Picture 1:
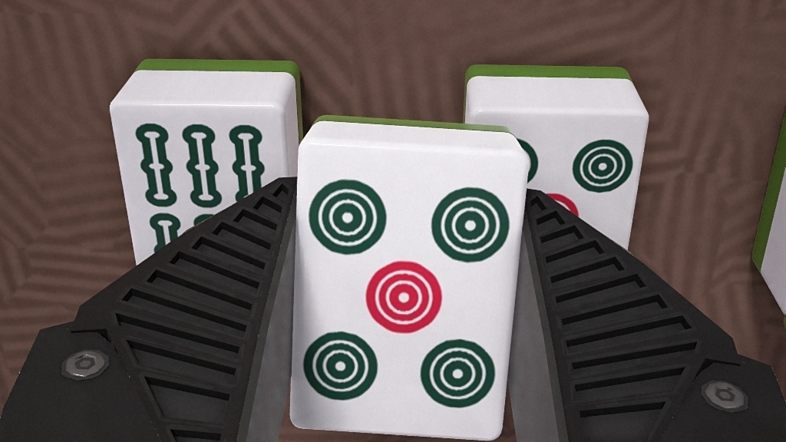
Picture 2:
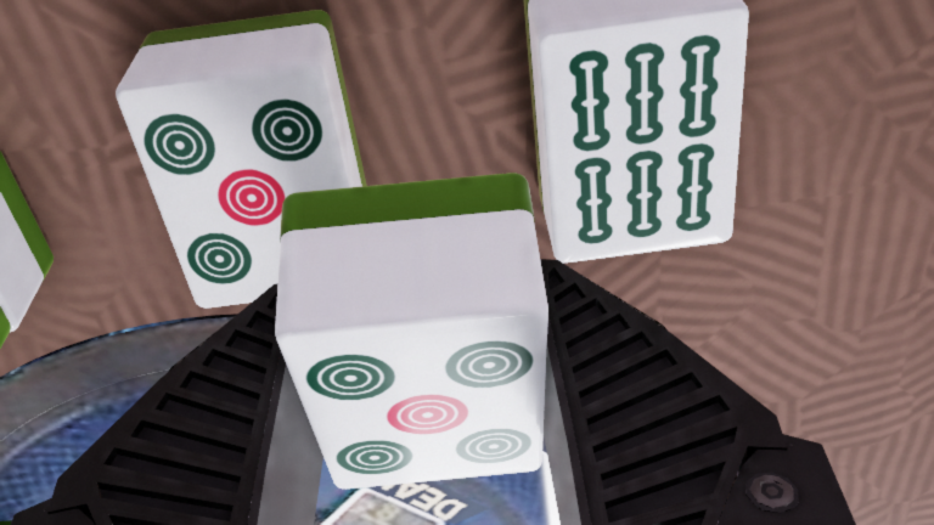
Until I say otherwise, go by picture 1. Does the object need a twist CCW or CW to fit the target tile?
It needs a 3° twist CCW.

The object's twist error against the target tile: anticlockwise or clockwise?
The twist error is clockwise.

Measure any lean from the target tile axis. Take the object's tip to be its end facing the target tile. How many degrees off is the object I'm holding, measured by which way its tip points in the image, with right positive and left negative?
-3°

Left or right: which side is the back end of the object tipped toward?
Right

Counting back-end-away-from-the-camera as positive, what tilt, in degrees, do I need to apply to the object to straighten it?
15 degrees

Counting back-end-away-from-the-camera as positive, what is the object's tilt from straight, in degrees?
-15 degrees

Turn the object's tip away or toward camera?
toward

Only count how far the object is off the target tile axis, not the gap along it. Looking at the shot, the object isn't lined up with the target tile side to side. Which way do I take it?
Right

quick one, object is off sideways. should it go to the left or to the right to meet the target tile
to the right

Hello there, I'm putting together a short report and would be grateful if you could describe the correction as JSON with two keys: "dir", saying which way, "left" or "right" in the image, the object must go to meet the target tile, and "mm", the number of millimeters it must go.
{"dir": "right", "mm": 29}

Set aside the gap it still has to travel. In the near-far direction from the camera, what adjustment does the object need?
Move it farther from the camera.

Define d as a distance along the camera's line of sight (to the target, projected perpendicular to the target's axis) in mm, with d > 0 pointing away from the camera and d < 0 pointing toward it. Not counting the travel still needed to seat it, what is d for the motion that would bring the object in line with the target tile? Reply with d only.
10
